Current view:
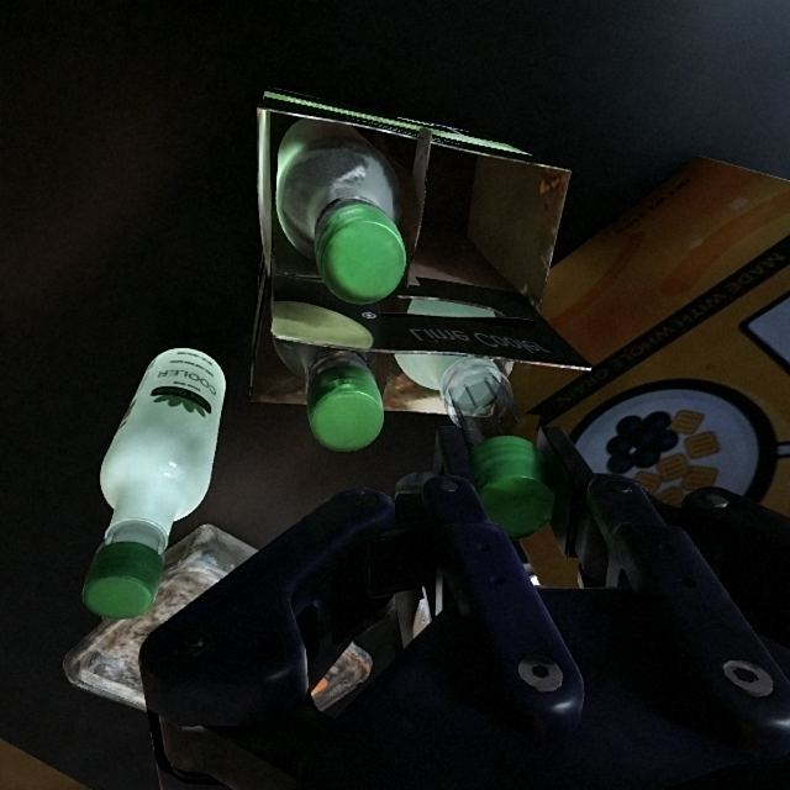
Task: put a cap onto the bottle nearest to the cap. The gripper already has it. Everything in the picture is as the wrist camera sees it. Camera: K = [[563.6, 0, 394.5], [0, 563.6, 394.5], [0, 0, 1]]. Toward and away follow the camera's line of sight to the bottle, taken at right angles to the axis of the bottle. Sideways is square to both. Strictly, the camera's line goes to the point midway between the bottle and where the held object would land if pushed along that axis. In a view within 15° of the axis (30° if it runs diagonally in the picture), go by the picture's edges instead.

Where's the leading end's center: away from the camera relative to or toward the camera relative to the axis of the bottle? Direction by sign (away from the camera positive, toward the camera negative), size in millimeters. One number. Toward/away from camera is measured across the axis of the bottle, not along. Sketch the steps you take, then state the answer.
Leading end at (500, 468), bottle at (492, 423)
Gap along the axis ≈ 30.6 mm
Pushed straight on, it lands at (472, 412)
Its miss has a component of 18.5 px toward the camera
Scale that way ≈ 2.3 px/mm
Offset = 18.5 / 2.3 = 8.0 mm
Final answer: -8.0
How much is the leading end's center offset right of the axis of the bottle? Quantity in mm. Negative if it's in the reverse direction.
-4.2
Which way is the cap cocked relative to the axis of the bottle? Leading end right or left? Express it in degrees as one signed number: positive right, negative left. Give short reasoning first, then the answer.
Leading end at (500, 468)
10 mm back along its center line: (506, 491)
If it were straight, that would be at (512, 490)
The difference has a component of 5.6 px left
At about 3.58 px/mm, that's 5.6 / 3.58 = 1.6 mm
Its back end leans asin(1.6 / 10) = 9° that way, so its leading end points right
Final answer: 9
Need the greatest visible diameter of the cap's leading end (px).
86
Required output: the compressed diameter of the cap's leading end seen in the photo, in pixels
65
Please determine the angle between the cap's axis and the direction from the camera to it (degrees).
42
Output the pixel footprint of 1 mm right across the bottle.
2.9
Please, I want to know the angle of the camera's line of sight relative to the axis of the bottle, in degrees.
39
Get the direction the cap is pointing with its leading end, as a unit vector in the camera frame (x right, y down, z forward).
[-0.01, -0.55, 0.83]
